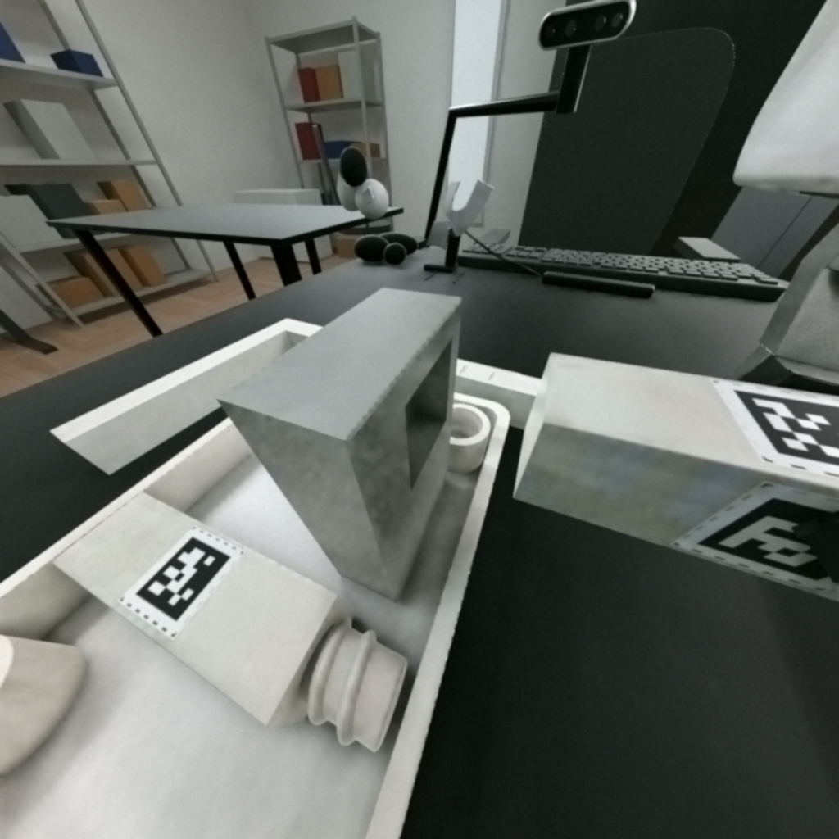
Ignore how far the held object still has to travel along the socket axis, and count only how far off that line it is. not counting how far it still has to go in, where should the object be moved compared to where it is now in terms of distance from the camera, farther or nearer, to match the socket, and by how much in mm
nearer, 2 mm
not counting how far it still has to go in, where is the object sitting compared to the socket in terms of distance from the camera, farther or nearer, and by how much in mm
farther, 2 mm
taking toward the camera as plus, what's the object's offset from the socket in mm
-2 mm
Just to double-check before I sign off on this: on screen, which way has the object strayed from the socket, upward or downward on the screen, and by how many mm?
Upward, 4 mm
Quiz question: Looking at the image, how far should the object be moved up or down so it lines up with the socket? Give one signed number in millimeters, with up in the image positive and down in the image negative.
-4 mm
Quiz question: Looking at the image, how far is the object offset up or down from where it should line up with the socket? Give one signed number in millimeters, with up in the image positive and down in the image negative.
+4 mm
